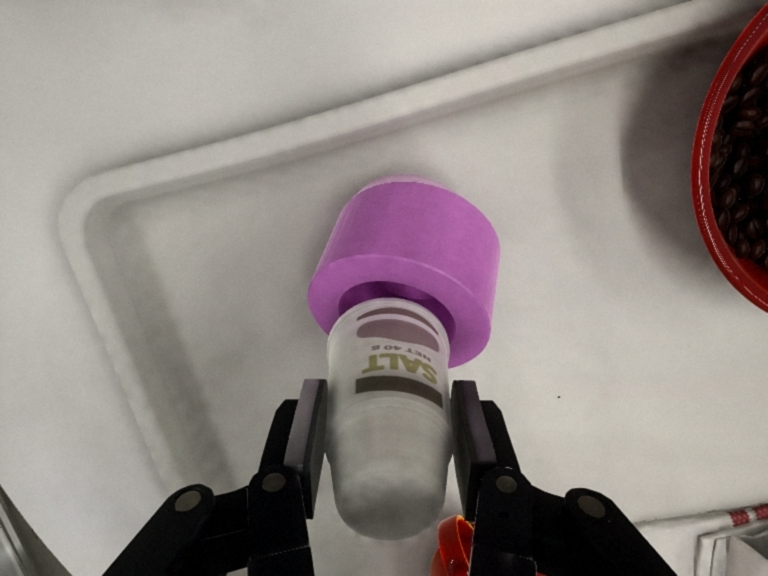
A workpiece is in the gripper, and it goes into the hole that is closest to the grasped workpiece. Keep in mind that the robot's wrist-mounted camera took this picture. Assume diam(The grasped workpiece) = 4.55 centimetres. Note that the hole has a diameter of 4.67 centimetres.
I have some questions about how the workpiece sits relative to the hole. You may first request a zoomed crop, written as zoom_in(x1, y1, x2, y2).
zoom_in(180, 146, 610, 576)
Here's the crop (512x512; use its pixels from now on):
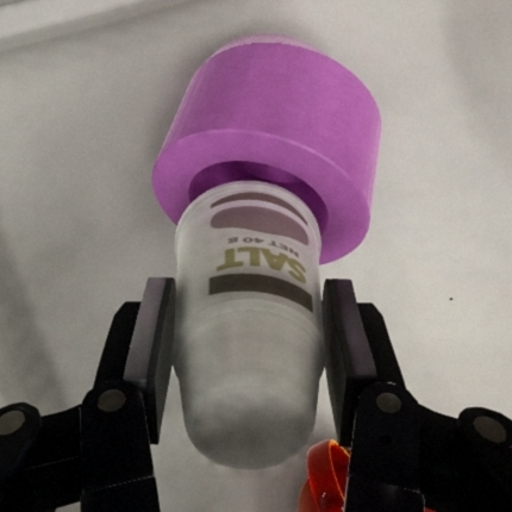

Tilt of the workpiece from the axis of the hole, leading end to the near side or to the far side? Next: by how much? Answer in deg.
far side, 25°

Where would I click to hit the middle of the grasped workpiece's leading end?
x=247, y=243

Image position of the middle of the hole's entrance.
x=257, y=208

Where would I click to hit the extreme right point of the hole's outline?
x=326, y=228

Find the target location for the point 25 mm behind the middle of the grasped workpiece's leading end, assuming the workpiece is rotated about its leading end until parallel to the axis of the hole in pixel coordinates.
x=227, y=314

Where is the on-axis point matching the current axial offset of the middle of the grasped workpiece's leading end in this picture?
x=247, y=241
